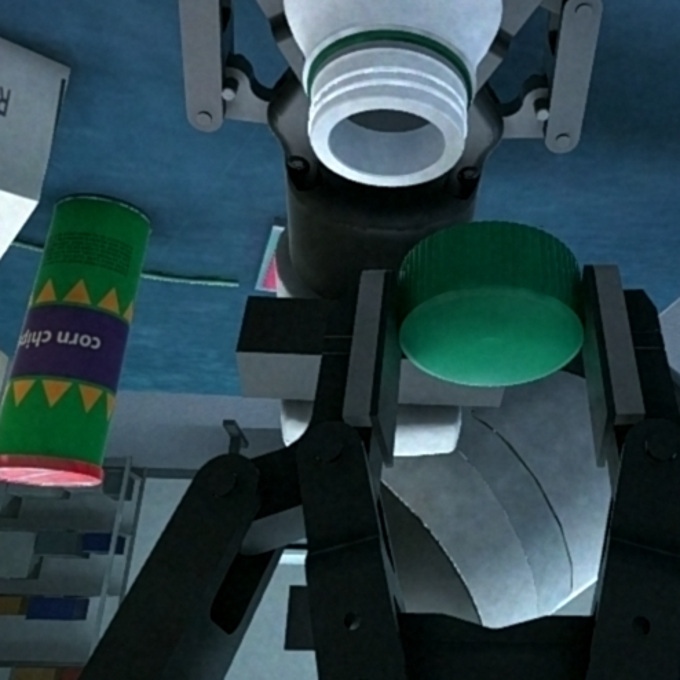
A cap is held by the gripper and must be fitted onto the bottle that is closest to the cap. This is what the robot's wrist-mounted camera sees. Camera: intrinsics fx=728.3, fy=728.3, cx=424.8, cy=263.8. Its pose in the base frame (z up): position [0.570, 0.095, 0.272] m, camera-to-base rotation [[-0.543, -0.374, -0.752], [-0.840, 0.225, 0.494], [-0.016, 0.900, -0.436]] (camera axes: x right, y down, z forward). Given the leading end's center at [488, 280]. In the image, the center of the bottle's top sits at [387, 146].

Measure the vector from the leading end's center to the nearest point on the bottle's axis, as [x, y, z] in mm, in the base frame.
[29.7, 8.8, 0.0]

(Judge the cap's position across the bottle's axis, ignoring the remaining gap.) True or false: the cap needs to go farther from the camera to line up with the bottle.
False

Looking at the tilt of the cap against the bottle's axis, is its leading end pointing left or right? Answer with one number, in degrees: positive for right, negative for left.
1

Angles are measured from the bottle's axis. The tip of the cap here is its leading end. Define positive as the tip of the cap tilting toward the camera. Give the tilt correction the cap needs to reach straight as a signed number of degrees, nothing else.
13

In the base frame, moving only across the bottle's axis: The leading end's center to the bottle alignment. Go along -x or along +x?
+x

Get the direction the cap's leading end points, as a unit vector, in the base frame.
[-0.20, 0.11, -0.97]

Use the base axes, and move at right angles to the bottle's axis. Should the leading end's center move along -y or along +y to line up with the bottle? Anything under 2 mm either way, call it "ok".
+y
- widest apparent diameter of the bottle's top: 156 px
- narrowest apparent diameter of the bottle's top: 91 px
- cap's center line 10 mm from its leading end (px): [489, 316]
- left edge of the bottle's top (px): [309, 145]
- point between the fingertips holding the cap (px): [489, 310]
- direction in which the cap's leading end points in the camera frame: [0.03, -0.78, 0.63]
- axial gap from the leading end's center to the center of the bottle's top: 23.3 mm
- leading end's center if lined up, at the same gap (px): [383, 238]
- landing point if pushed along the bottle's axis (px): [486, 195]
